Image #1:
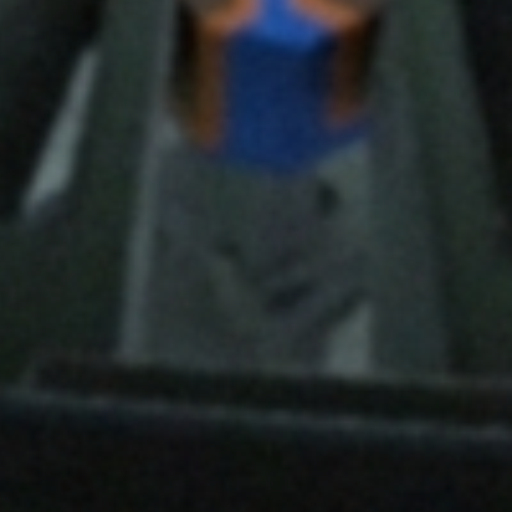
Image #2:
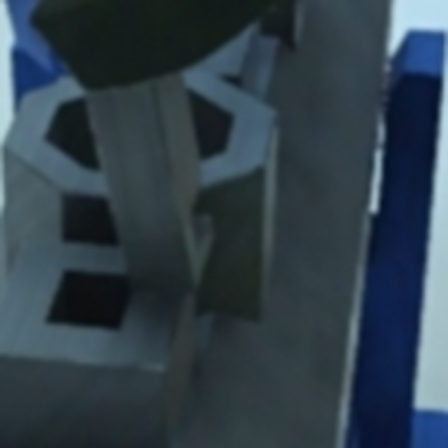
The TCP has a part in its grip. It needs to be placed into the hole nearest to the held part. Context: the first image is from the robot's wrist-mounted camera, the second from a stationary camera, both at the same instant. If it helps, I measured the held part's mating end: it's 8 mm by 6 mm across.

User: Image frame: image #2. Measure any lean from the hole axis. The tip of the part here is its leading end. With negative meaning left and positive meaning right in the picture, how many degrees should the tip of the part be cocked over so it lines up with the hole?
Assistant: -9°
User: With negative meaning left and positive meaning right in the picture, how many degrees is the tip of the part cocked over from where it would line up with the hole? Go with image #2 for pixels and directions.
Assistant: 9°
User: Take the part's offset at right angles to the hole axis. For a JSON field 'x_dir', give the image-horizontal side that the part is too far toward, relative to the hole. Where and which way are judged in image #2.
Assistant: right
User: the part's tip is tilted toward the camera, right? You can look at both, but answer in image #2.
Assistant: no
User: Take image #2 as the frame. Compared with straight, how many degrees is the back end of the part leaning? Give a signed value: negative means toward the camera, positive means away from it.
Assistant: -8°
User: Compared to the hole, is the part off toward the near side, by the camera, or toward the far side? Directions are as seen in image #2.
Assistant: Toward the far side, 3.0 mm.
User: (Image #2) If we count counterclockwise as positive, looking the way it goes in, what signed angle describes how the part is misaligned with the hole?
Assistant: -5°
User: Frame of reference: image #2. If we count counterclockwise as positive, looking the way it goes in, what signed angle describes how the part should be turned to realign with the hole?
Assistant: 5°
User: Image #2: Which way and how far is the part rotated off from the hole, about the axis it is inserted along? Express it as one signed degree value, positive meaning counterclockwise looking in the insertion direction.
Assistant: -5°
